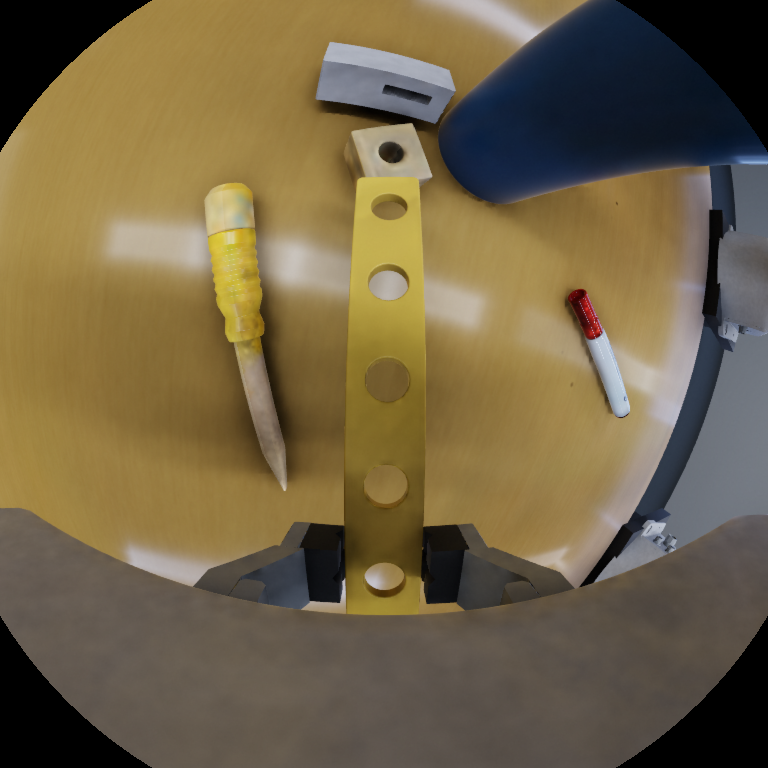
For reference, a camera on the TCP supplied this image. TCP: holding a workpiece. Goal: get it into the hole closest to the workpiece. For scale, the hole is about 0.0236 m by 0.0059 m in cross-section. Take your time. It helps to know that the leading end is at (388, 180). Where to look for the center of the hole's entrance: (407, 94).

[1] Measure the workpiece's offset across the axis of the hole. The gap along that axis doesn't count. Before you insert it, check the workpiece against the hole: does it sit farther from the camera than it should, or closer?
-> Farther
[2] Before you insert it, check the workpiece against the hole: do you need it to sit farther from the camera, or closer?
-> Closer
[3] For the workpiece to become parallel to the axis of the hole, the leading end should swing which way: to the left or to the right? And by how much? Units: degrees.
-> 1 degree left
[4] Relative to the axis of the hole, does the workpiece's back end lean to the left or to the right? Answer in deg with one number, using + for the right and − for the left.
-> -1
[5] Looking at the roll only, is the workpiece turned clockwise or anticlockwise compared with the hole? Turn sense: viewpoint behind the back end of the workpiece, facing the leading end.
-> Anticlockwise
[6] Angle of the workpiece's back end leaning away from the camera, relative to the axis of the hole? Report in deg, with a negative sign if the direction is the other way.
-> -1
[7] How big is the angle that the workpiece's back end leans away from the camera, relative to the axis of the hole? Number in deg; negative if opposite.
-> -1
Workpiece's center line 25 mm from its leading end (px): (387, 231)
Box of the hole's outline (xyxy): [381, 84, 432, 105]
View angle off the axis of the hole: 31 degrees
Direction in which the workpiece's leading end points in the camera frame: [0.02, -0.99, 0.12]
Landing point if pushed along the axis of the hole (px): (387, 99)
